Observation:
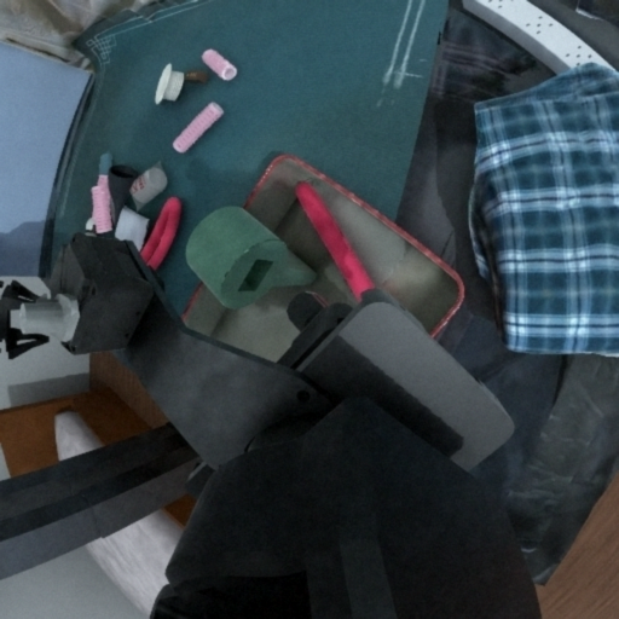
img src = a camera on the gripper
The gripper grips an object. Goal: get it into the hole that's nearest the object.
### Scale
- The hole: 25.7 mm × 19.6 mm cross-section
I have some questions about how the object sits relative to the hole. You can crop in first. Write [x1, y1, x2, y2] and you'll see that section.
[210, 210, 340, 340]
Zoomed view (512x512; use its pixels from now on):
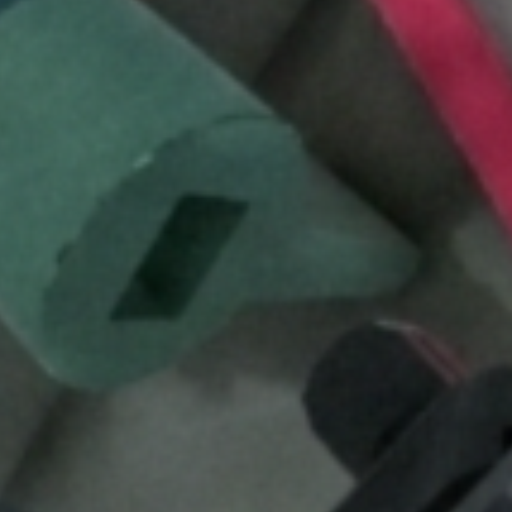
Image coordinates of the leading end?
[346, 352]
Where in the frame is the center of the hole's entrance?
[180, 259]
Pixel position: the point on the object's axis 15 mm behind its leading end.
[408, 420]
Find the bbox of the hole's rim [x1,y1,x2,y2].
[106, 192, 252, 320]
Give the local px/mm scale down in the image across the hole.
6.0
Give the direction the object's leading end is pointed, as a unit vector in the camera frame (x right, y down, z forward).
[-0.64, -0.70, 0.31]
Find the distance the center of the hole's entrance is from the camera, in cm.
21.3 cm
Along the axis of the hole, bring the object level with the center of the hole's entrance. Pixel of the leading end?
[211, 225]
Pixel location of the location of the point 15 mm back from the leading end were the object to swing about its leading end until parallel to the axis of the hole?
[413, 414]
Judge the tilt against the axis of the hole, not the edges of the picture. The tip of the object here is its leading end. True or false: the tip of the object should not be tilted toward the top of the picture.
True
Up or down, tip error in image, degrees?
Up 4°
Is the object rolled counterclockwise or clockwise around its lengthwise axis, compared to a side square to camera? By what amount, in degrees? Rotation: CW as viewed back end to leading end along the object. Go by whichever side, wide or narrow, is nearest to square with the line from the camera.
counterclockwise, 19°
